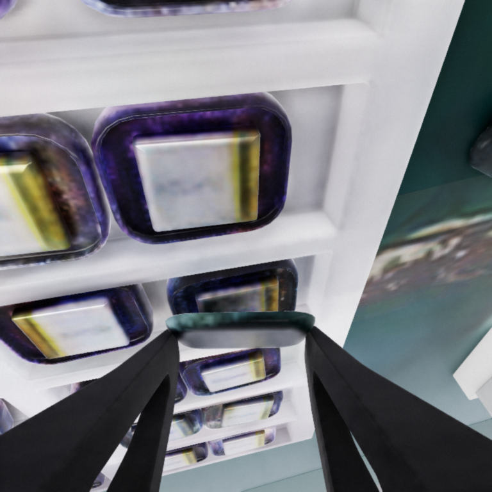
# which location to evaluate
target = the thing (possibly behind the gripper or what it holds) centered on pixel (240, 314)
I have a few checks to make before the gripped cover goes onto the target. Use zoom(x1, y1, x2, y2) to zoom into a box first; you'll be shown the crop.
zoom(120, 240, 330, 450)
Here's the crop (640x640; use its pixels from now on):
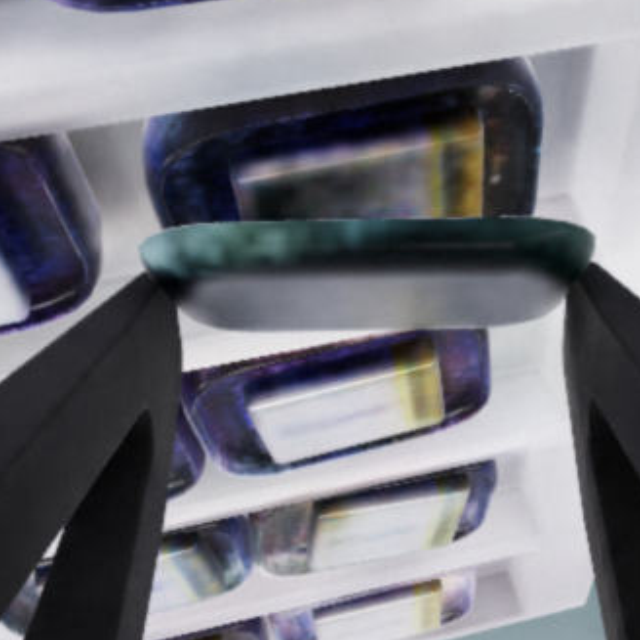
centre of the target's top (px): (369, 225)
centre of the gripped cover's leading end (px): (369, 267)
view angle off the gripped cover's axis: 77°
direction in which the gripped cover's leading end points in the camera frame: [-0.02, -0.89, 0.45]
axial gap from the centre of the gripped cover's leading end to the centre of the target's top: 9.4 mm
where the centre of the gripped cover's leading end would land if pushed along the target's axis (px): (353, 198)
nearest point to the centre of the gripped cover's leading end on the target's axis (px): (385, 293)
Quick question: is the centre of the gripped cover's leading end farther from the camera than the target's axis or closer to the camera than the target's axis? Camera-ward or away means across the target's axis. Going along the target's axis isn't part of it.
closer
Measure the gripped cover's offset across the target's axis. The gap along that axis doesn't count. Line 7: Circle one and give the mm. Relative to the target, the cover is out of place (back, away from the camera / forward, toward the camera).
Forward, toward the camera, 6.2 mm
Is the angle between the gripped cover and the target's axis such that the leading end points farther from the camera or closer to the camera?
closer
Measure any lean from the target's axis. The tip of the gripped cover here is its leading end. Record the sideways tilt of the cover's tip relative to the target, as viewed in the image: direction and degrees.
Right, 13°
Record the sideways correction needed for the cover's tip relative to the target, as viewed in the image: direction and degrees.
Left, 13°
